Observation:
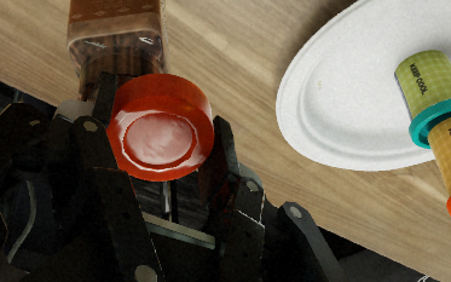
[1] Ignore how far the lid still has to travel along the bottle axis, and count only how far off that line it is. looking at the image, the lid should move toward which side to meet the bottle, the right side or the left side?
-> the left side
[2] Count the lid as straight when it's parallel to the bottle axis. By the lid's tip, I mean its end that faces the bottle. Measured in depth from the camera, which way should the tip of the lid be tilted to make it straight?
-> Toward the camera
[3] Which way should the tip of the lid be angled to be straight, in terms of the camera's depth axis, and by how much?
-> Toward the camera, 16.6°
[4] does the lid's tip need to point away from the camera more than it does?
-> no
